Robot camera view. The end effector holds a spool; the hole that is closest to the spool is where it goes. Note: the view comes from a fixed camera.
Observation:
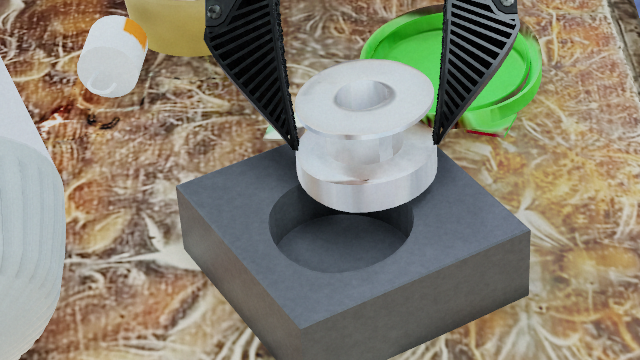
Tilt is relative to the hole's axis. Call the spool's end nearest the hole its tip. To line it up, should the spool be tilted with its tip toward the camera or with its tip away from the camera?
Tilt it 4° with its tip away from the camera.
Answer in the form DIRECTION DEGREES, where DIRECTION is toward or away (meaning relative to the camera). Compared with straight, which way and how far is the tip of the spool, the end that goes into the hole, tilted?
toward 4
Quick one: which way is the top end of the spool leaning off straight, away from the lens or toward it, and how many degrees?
Away from the lens, 4°
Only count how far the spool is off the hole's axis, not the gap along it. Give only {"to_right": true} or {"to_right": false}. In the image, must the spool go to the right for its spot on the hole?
{"to_right": false}
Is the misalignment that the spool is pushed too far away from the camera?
Yes
